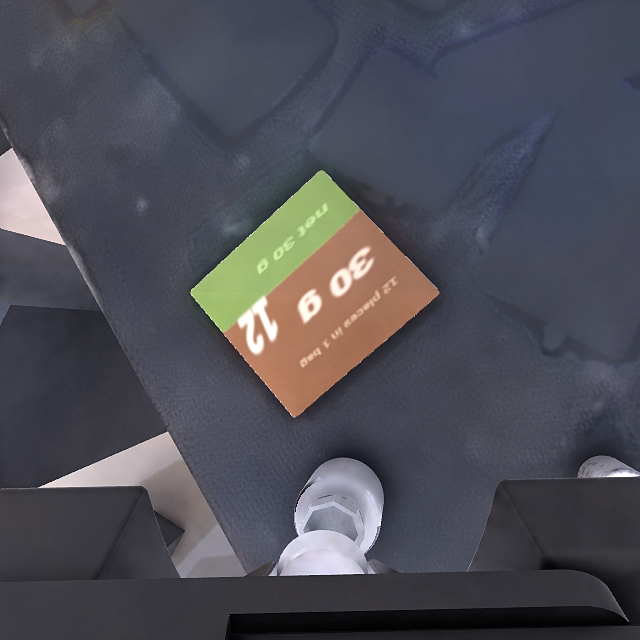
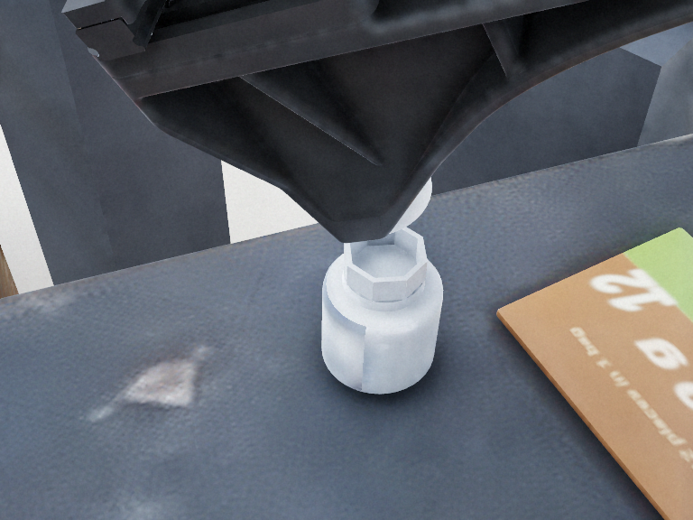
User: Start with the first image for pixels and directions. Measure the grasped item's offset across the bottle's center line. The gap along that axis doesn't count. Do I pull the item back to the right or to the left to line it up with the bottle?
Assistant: left
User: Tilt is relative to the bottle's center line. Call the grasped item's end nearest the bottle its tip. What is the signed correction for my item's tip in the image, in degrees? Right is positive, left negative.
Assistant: 11°
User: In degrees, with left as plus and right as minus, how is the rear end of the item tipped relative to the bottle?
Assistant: -11°
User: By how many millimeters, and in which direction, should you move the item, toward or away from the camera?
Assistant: 2.9 mm toward the camera
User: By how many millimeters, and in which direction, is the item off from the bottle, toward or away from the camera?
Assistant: 2.9 mm away from the camera
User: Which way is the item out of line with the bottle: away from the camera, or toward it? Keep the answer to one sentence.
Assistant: It is out of line away from the camera.
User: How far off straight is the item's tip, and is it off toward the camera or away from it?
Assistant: 5°, toward the camera
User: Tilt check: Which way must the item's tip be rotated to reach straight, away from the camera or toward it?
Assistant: The tip must be rotated 5° away from the camera.
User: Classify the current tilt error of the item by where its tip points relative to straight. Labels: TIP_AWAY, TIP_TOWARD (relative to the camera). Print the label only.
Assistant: TIP_TOWARD
